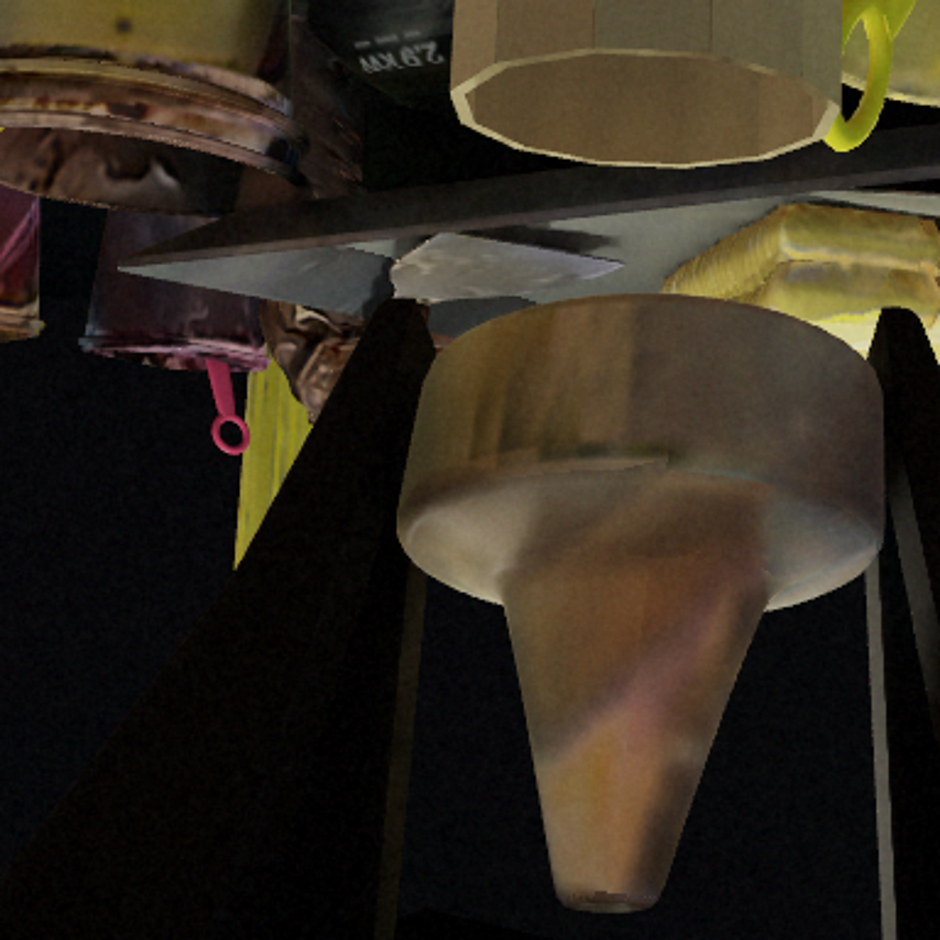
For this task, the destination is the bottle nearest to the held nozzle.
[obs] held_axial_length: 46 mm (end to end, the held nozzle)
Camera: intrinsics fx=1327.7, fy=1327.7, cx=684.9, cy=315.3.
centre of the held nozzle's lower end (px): (652, 395)

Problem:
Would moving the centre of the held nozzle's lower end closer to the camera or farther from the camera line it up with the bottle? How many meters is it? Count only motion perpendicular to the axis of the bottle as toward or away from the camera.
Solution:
0.0002 m farther
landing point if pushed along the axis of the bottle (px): (660, 115)

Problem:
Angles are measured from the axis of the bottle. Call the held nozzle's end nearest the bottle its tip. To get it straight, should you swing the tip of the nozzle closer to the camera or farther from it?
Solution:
closer

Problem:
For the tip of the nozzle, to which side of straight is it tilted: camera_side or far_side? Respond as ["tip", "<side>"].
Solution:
["tip", "far_side"]
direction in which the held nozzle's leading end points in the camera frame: [0.01, -0.85, 0.52]
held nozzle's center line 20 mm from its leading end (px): (647, 593)

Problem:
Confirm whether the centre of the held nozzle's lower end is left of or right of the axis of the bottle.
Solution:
right
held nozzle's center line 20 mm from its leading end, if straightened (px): (646, 605)
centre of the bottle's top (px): (645, 115)
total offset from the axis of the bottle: 0.0016 m
